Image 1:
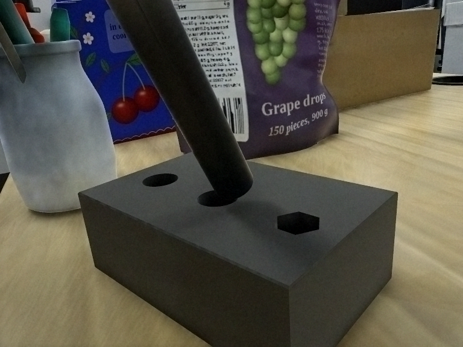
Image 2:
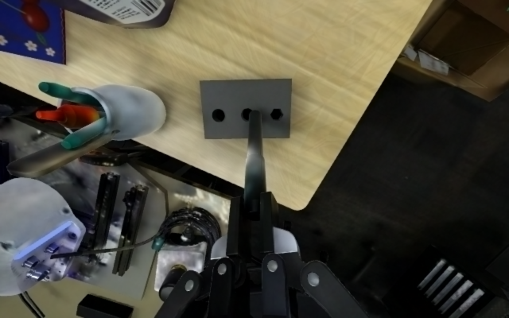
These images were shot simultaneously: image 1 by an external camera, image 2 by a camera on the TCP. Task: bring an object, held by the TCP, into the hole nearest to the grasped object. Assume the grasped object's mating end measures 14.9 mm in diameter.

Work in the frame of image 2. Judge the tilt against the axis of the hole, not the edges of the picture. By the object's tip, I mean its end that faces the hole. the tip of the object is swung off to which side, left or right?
left

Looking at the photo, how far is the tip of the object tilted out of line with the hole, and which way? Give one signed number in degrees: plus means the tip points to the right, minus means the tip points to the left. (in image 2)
-2°

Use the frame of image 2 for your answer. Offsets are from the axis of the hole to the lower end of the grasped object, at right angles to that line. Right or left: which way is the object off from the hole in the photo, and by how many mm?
Right, 9.9 mm

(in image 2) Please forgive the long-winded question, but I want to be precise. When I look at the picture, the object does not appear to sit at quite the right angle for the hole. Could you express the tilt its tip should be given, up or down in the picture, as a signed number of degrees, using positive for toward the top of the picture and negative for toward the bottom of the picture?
-27°
